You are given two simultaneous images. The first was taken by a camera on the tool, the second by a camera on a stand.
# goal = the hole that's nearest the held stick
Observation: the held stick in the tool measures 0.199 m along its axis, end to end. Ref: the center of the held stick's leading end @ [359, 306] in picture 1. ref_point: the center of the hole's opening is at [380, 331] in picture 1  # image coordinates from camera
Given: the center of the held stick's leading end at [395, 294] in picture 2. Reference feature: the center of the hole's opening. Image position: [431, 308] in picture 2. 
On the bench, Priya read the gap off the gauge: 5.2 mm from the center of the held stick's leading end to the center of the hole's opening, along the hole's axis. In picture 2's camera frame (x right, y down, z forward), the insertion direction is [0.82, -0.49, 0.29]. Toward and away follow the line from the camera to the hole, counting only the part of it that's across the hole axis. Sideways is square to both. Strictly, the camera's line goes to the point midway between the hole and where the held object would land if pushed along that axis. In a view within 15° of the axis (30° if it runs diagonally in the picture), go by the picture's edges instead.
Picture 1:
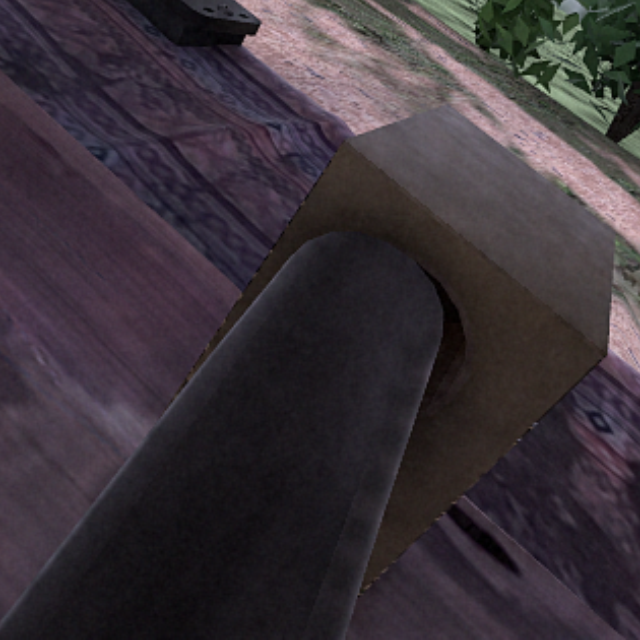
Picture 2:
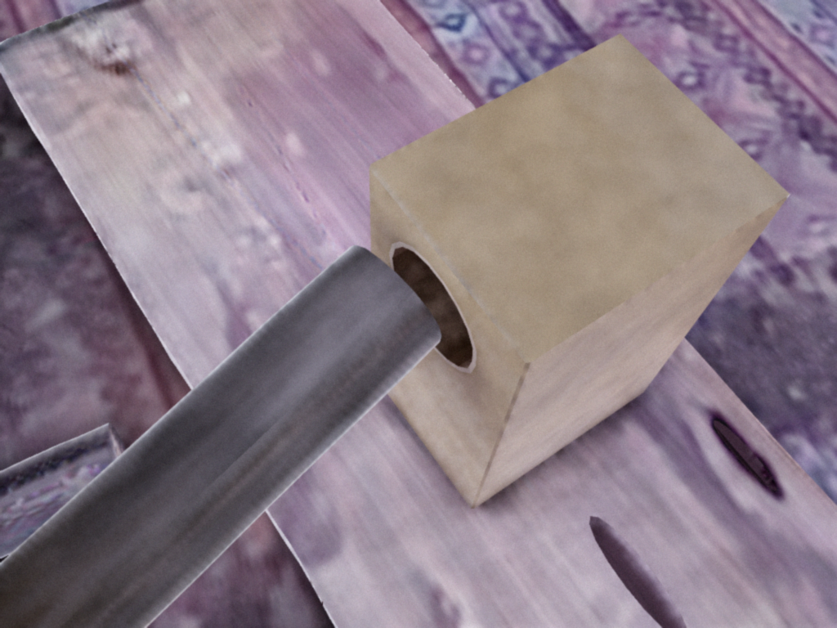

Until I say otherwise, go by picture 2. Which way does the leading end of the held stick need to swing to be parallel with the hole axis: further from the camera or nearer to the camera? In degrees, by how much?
further, 3°
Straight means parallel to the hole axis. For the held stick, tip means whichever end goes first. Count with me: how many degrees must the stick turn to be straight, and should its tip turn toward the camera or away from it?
3 degrees, away from the camera.
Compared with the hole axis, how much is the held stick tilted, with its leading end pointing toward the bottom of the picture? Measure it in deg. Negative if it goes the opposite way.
-13
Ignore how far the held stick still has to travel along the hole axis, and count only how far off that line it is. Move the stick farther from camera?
Yes
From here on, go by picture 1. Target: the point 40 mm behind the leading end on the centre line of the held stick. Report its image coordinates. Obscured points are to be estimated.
[204, 599]
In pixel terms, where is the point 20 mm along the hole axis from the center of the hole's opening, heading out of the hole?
[318, 404]
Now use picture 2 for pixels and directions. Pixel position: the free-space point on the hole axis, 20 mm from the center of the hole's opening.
[337, 364]
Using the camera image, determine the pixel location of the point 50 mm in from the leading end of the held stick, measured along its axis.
[177, 499]
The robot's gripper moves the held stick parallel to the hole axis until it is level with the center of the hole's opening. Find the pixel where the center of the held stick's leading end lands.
[419, 280]
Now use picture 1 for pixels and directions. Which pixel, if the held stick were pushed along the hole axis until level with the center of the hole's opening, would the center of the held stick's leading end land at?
[373, 292]
